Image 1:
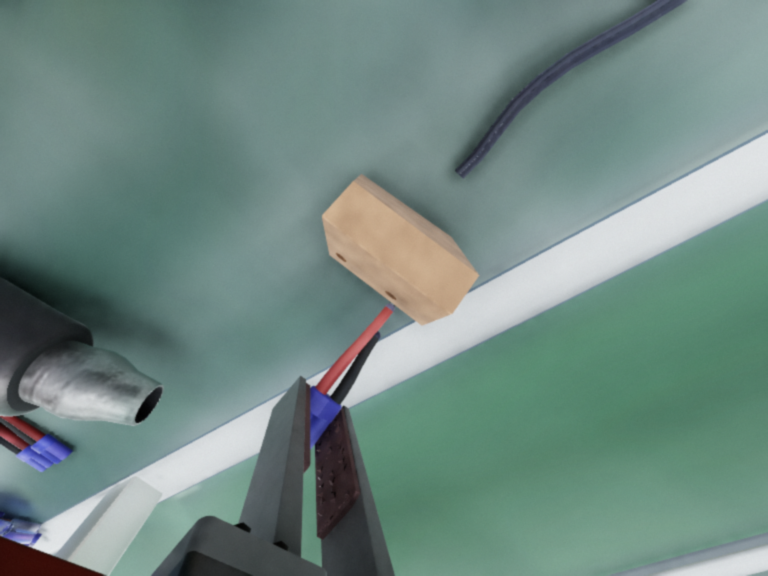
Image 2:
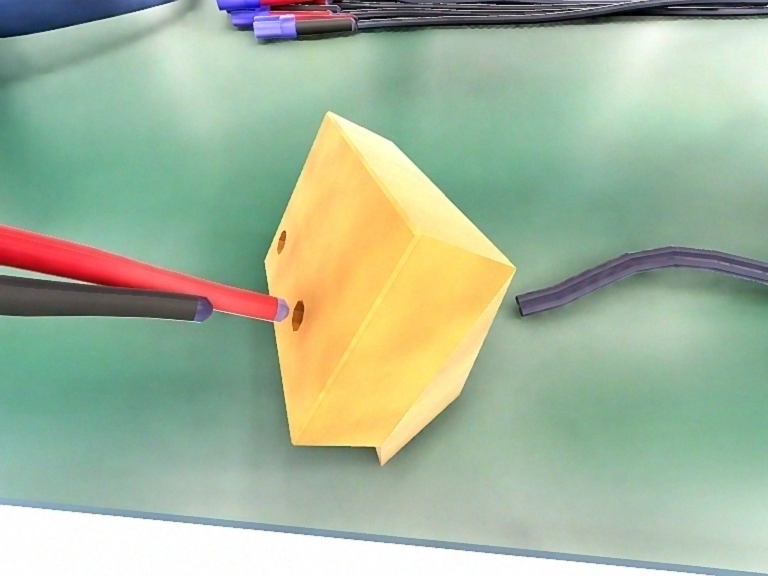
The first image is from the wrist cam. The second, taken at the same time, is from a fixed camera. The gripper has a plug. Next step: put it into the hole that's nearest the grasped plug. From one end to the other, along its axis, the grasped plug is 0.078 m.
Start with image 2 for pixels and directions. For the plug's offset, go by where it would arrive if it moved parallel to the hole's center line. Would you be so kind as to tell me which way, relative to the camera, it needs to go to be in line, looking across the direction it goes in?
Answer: Away from the camera
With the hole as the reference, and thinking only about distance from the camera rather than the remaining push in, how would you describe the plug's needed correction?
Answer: Further from the camera
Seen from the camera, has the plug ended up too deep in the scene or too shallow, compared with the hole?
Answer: Too shallow
